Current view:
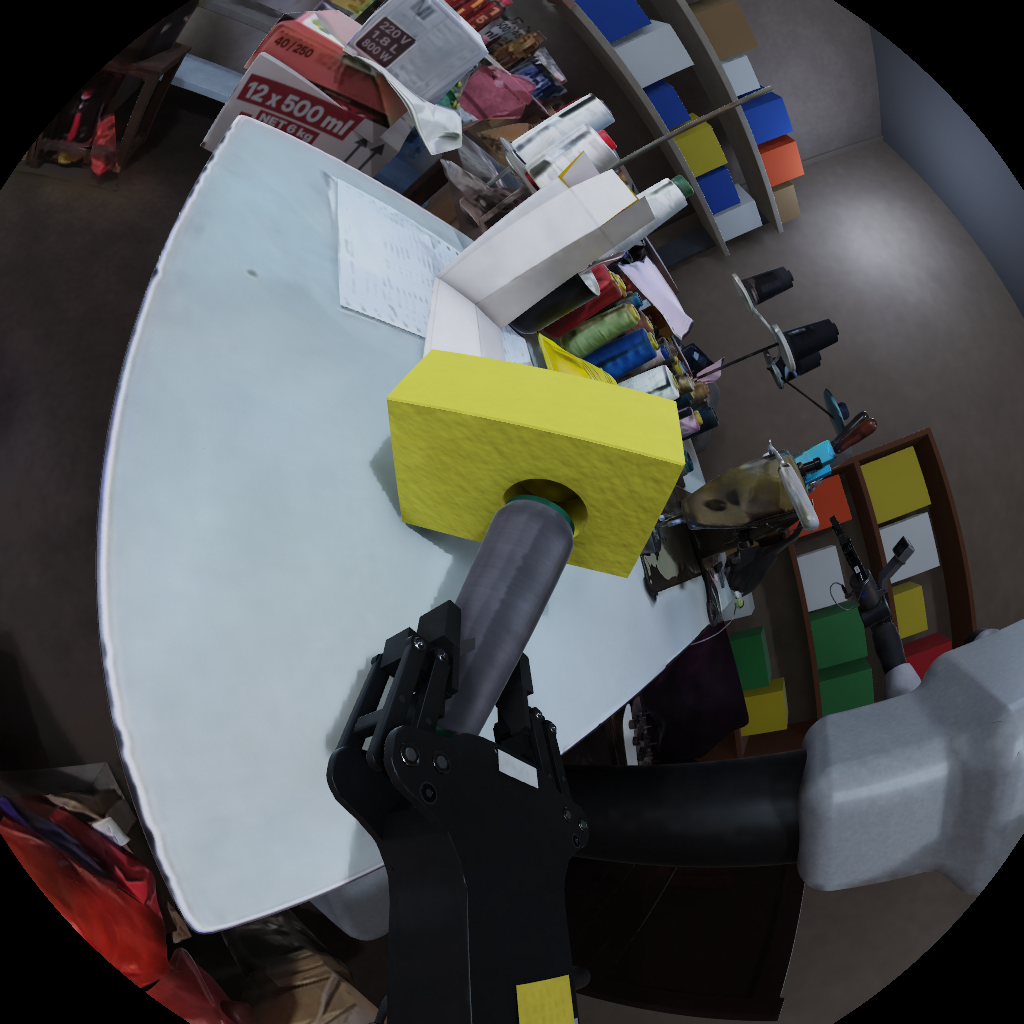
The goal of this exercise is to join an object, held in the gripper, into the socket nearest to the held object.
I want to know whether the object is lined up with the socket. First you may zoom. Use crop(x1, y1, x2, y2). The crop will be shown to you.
crop(310, 370, 730, 790)
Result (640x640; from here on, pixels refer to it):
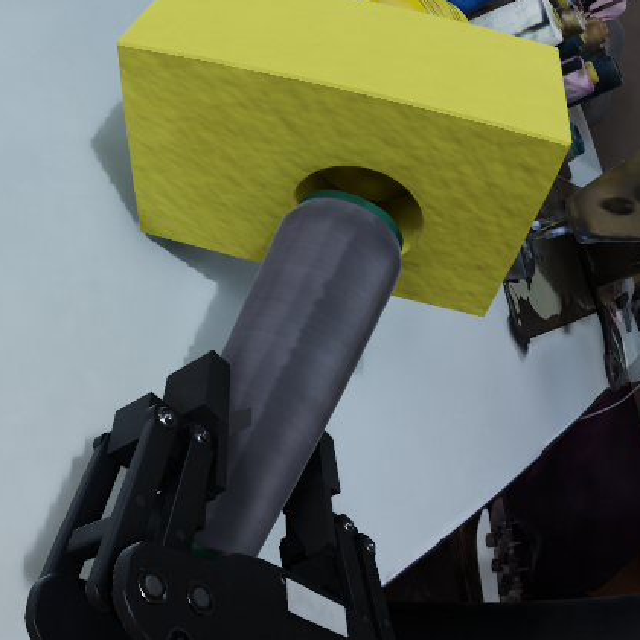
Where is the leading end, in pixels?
(349, 229)
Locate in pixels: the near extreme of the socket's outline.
(369, 168)
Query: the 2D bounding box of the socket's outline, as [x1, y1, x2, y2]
[291, 165, 423, 262]
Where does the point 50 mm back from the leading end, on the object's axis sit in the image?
(283, 370)
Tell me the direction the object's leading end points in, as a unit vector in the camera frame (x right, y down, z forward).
[0.38, -0.73, 0.56]
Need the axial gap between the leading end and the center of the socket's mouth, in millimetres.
6 mm
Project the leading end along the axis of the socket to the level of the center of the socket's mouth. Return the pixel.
(352, 215)
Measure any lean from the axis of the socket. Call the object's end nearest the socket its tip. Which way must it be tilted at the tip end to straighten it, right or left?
left
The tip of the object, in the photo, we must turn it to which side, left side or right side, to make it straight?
left
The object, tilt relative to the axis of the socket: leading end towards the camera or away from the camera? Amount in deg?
Towards, 7°
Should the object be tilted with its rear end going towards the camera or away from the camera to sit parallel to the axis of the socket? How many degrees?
Towards, 7°
